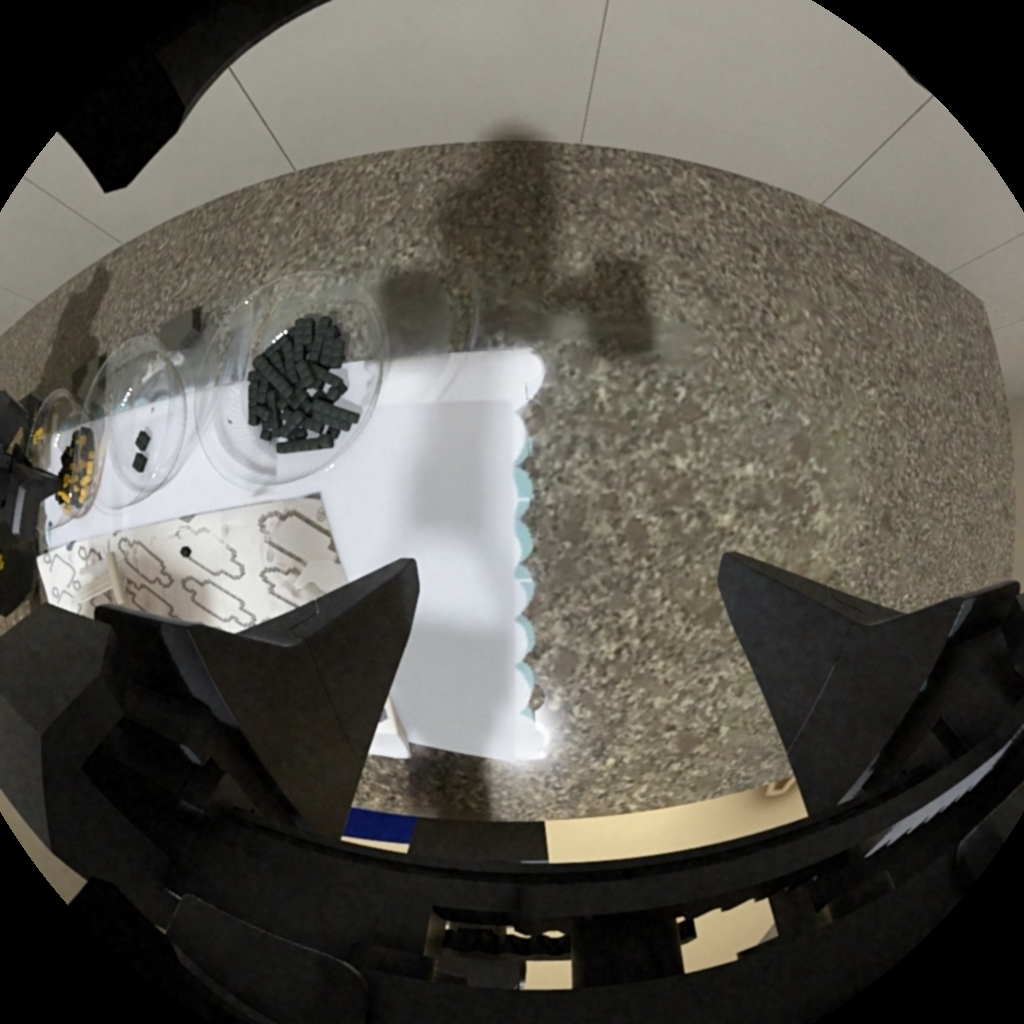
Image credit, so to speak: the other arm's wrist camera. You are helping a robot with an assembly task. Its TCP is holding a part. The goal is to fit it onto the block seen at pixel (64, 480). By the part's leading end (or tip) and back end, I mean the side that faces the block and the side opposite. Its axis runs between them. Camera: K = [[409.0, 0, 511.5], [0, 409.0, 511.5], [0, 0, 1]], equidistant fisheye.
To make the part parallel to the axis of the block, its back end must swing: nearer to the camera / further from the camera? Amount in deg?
Nearer, 1°
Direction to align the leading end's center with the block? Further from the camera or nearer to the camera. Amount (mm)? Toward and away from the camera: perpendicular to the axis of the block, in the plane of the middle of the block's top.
Can't tell exactly from this view: somewhere between 7.0 mm nearer and 7.0 mm further. I'd look again from closer, or from another side.
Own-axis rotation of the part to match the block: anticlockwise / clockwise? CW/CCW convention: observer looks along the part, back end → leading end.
Clockwise
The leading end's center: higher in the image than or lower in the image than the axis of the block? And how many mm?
Lower, 1.2 mm
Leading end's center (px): [62, 481]
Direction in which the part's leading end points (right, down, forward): [0.01, -0.02, 1.00]
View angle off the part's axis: 64°
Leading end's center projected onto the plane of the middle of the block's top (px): [65, 481]
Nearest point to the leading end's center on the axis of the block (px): [61, 480]
